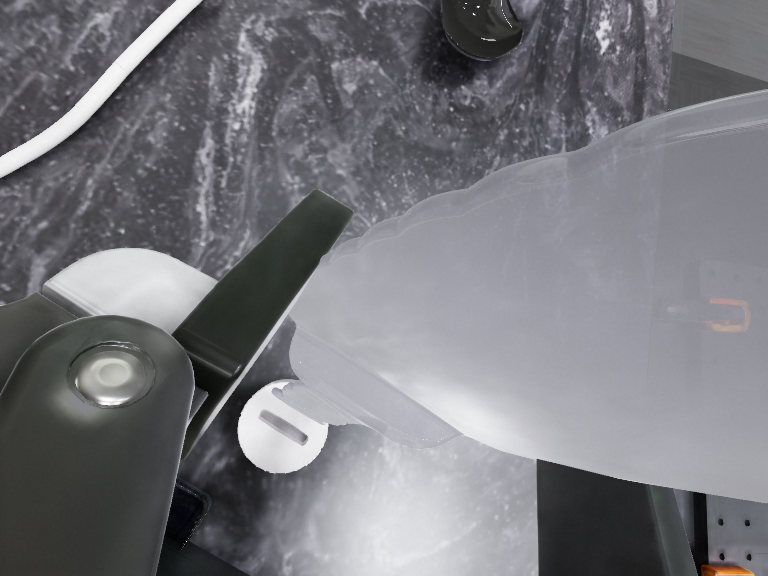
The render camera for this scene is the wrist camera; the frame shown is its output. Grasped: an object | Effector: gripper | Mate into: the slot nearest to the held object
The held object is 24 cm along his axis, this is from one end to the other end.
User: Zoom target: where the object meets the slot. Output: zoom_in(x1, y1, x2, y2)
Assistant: zoom_in(210, 330, 340, 460)
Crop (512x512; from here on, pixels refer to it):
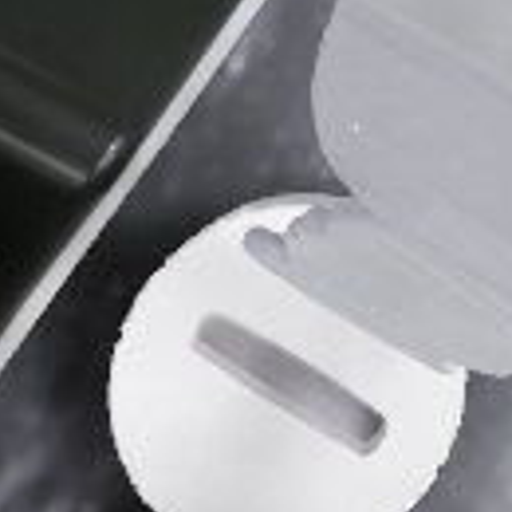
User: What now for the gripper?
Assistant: Tilt the object's back end 9° left and 6° down in the image, pivoting on its leading end. Move the object 4.5 mm left and 9.9 mm down in the image. Then slide it straight in.
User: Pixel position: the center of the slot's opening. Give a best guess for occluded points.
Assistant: [290, 383]
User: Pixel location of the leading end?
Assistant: [331, 297]
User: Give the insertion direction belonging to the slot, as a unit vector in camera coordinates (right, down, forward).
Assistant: [-0.18, 0.16, 0.97]
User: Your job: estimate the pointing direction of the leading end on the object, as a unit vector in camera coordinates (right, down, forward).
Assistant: [-0.34, 0.26, 0.91]
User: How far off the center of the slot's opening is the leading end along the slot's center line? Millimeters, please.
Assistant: Can't tell exactly from nearly end-on: roughly 0 to 5 mm. A look from the side would help.
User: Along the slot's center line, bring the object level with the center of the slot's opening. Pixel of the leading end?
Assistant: [331, 296]
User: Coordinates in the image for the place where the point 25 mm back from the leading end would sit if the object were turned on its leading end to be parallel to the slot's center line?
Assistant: [329, 320]
